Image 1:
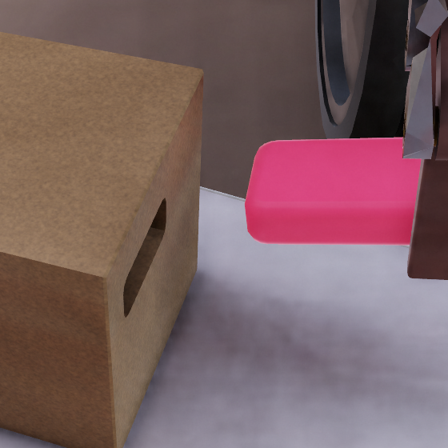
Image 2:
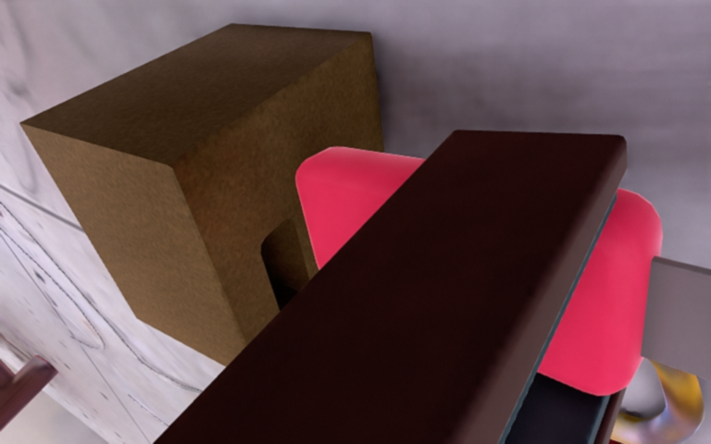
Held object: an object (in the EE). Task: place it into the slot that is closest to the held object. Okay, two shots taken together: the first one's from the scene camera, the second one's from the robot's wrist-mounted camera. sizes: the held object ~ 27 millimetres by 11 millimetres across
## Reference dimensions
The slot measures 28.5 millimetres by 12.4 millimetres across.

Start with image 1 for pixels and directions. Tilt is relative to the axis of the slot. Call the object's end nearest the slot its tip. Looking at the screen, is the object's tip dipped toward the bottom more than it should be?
Yes
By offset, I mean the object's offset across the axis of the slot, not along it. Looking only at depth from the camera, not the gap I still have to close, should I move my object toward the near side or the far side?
Toward the near side.
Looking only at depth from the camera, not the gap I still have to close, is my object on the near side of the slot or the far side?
It's on the far side.
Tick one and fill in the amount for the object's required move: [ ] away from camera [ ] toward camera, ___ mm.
Toward camera, 15.3 mm
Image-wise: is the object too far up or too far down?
Too far up
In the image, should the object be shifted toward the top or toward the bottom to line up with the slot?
Toward the bottom
